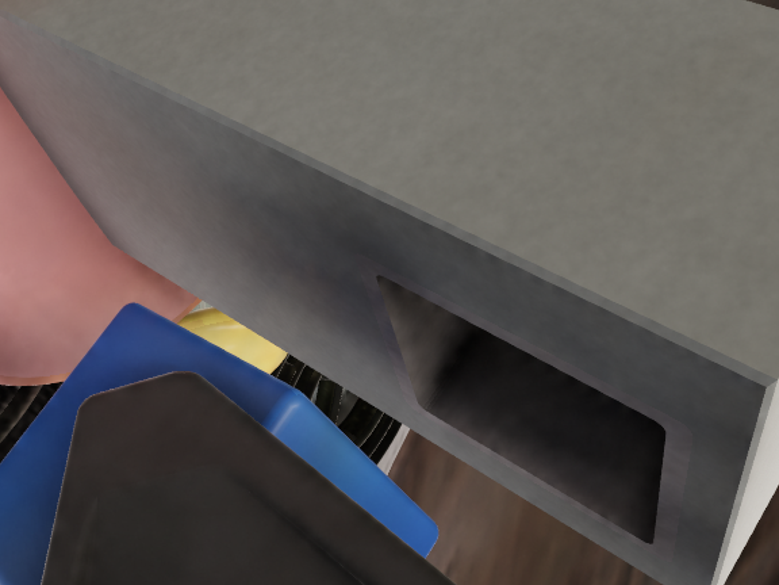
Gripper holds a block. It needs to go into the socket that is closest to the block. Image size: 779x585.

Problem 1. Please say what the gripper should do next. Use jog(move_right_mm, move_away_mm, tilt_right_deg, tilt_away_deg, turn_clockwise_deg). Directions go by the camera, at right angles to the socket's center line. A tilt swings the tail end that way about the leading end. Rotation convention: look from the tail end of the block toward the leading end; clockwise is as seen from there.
jog(20.0, 2.3, -2, -5, 18)
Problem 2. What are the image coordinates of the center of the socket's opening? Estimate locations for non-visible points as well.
(519, 414)
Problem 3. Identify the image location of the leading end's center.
(284, 411)
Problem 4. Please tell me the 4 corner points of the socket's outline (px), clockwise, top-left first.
(374, 271), (666, 426), (652, 547), (419, 406)
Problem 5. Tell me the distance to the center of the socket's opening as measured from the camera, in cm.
11.7 cm
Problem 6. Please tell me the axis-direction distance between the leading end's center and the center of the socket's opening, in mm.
16
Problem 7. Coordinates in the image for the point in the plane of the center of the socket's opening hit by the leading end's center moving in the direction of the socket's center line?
(371, 298)
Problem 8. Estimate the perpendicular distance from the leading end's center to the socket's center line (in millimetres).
20
